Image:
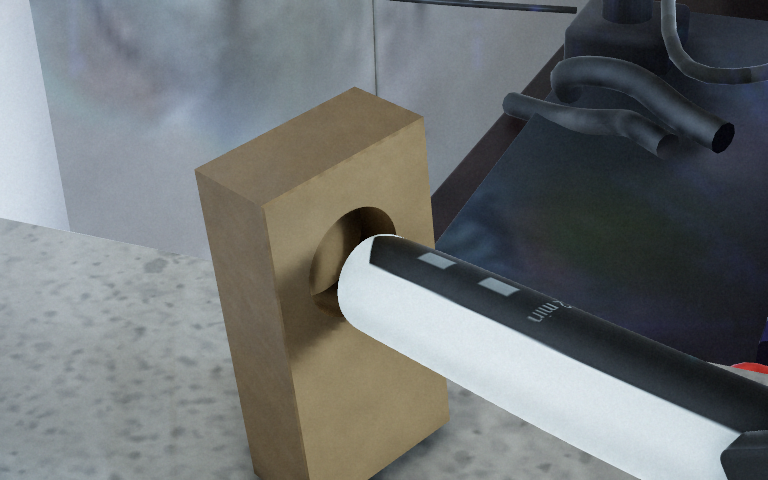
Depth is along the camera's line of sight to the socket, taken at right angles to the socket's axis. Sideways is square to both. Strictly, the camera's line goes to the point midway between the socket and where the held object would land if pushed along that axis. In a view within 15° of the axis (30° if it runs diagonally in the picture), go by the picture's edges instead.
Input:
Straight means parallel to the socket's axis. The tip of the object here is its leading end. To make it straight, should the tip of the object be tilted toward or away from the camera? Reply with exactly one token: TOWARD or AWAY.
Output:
TOWARD
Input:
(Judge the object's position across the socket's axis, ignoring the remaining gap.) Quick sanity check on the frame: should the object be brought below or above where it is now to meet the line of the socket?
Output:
Above
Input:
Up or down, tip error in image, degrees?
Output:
Down 4°
